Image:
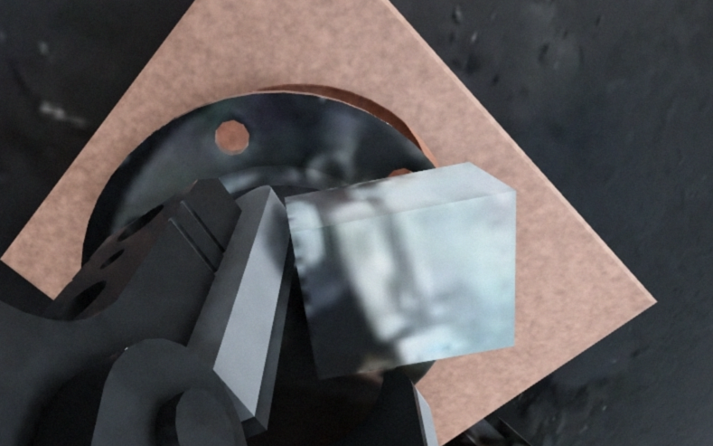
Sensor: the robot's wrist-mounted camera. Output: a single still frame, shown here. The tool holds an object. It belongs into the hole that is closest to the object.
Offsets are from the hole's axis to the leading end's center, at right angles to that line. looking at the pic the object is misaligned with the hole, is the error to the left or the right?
to the left

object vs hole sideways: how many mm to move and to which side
3.5 mm, right

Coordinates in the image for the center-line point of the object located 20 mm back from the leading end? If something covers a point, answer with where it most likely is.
(280,341)

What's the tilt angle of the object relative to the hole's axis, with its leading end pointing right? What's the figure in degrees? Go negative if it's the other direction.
-6

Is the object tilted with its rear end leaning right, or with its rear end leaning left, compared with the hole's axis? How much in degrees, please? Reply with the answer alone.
6 degrees right

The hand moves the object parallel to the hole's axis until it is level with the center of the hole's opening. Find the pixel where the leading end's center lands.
(284,232)

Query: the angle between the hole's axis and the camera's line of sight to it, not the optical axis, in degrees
21

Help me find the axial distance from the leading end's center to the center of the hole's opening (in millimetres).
28.6

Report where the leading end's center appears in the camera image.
(275,284)

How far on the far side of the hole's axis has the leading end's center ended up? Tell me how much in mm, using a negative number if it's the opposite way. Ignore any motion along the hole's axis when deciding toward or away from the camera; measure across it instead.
-2.9

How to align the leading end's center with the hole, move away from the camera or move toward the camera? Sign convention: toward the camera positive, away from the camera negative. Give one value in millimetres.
-2.9

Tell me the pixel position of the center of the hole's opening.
(297,245)

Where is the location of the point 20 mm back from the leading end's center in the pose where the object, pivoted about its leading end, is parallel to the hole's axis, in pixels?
(266,339)

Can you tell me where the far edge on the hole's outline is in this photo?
(280,371)

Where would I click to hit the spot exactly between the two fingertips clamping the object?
(293,351)
